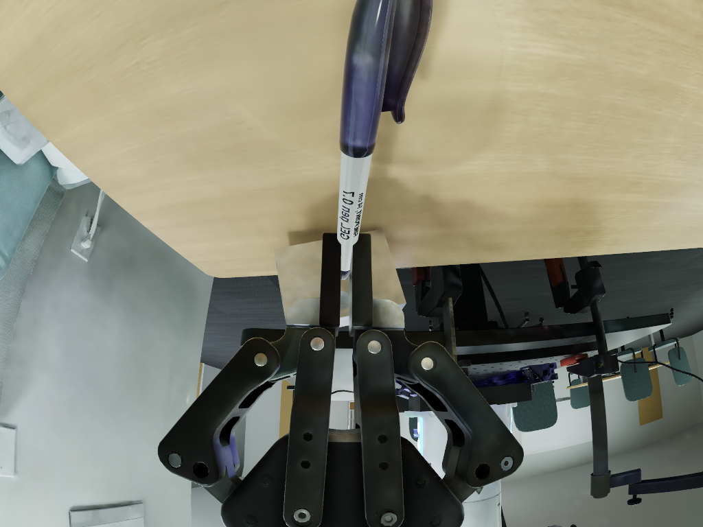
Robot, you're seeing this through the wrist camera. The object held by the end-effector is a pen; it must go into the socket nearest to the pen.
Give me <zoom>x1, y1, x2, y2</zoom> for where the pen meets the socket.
<zoom>290, 240, 390, 340</zoom>
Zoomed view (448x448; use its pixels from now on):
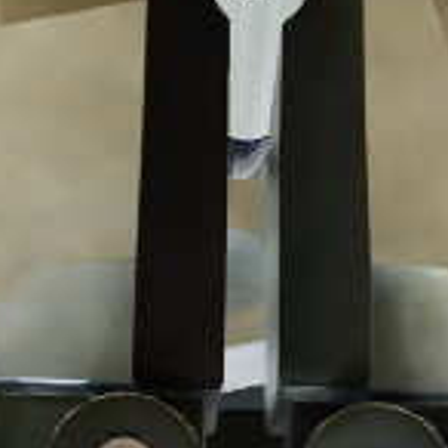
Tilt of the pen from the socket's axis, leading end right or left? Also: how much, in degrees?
left, 1 degree
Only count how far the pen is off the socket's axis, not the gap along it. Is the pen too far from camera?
Yes
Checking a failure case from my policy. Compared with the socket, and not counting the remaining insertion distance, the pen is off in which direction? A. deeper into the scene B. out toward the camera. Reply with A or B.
A
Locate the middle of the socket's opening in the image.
(230, 270)
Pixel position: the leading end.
(240, 159)
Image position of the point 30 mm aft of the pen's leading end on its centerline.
(255, 32)
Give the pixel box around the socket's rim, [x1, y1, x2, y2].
[187, 229, 273, 311]
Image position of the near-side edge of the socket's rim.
(226, 311)
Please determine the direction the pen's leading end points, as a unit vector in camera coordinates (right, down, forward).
[-0.07, 0.42, 0.91]
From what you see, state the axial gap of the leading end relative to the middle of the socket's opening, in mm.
23.6 mm
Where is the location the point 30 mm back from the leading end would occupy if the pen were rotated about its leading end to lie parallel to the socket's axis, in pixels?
(251, 32)
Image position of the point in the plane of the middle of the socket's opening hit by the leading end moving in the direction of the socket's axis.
(234, 232)
